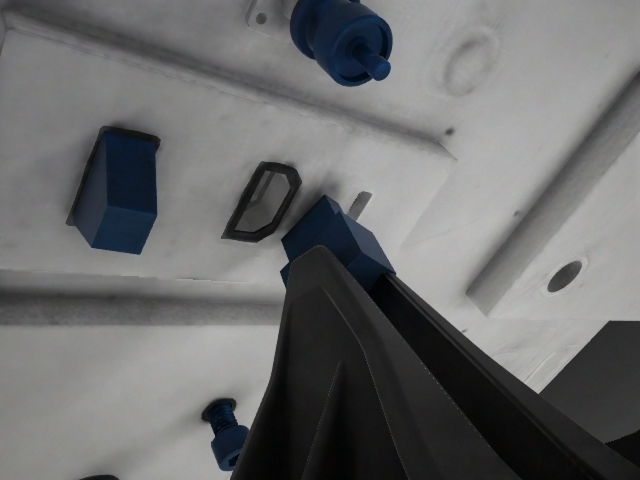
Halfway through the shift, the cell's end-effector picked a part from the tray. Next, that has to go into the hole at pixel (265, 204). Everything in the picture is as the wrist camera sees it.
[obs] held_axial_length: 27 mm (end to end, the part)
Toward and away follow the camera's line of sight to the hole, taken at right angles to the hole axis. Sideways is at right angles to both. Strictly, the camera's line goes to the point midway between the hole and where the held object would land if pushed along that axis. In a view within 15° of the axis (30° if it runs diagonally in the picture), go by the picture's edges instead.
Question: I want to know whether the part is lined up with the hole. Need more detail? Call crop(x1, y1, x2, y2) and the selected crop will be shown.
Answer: crop(180, 90, 420, 330)
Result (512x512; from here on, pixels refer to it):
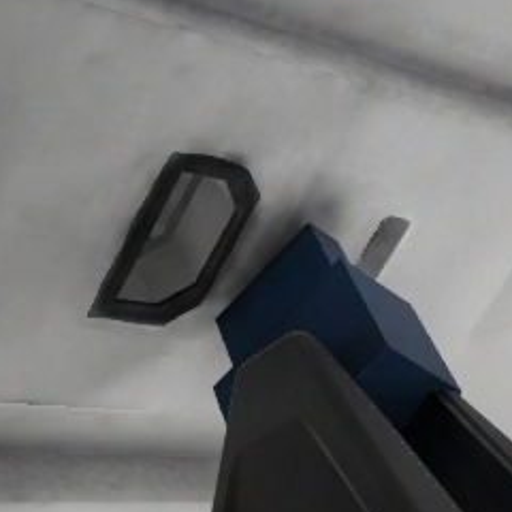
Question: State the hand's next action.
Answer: Swing the part's back end 7 degrees right and 10 degrees farther from the camera, pivoting on its leading end. Move the part 6.8 mm left and 11.6 mm closer to the camera. Then push it straight in.
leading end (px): [284, 286]
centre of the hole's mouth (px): [183, 243]
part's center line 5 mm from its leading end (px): [296, 311]
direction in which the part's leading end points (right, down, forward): [-0.28, -0.60, 0.75]
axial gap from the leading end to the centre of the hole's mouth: 3.8 mm
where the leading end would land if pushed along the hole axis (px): [270, 266]
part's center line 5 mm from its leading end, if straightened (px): [303, 312]
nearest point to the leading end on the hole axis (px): [196, 264]
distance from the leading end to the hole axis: 13.5 mm
